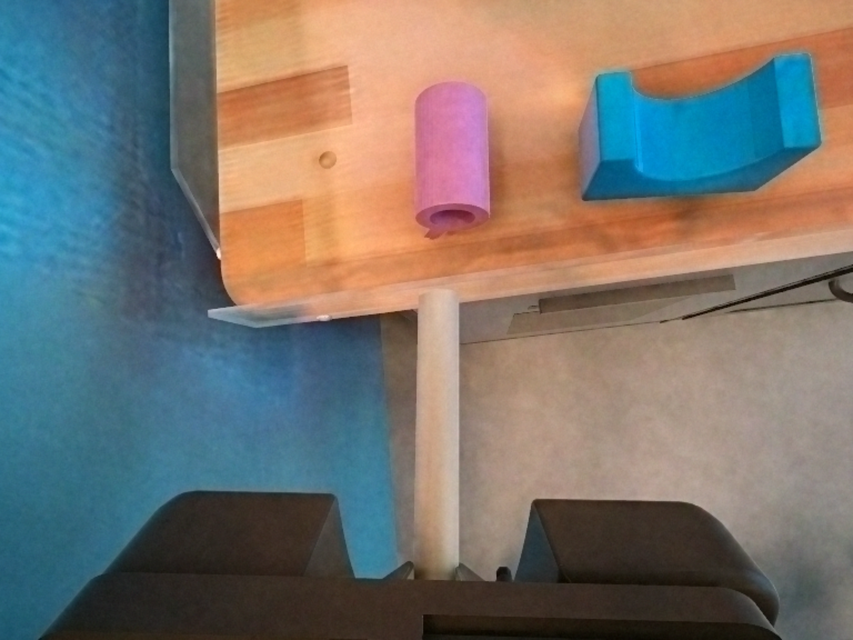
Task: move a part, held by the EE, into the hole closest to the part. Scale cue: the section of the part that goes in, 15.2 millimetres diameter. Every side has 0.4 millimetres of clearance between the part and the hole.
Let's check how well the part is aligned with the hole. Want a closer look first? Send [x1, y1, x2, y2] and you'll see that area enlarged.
[220, 150, 570, 500]
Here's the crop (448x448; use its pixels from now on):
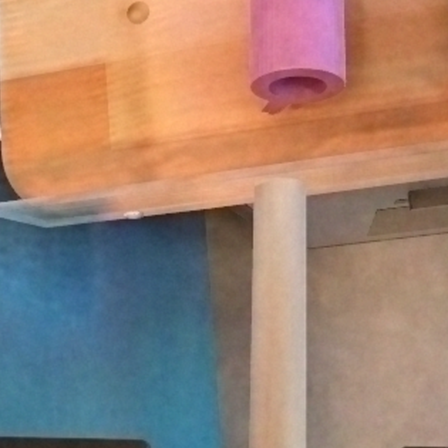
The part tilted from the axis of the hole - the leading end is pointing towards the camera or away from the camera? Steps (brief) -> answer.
If it were straight, the part would be seen about 79° from end-on
It's seen about 76° from end-on
Its rear end leans 79 - 76 = 3° towards the camera, so its leading end points away from the camera
So: Away
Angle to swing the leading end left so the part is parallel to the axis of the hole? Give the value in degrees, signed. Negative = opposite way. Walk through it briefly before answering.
Leading end at x=280, y=183
50 mm back along its center line: x=277, y=361
If it were straight, that would be at x=282, y=360
The difference has a component of 4.3 px left
At about 3.65 px/mm, that's 4.3 / 3.65 = 1.2 mm
Its rear end leans asin(1.2 / 50) = 1° that way, so its leading end points right
So: 1
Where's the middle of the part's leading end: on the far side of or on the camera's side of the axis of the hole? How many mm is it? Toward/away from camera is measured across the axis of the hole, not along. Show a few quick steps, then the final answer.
Leading end at x=280, y=183, hole at x=297, y=87
Gap along the axis ≈ 24.4 mm
Pushed straight in, it lands at x=279, y=102
Its miss has a component of 13.9 px away from the camera
Scale that way ≈ 1.26 px/mm
Offset = 13.9 / 1.26 = 11.0 mm
So: Far side, 11.0 mm
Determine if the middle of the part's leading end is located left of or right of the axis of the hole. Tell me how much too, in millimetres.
Left, 5.2 mm
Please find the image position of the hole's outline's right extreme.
x=327, y=86
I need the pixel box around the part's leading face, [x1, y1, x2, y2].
[254, 176, 306, 189]
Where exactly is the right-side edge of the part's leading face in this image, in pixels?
x=306, y=183
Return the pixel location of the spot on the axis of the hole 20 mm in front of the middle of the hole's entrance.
x=298, y=158
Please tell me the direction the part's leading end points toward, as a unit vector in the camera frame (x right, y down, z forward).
[0.02, -0.98, 0.18]
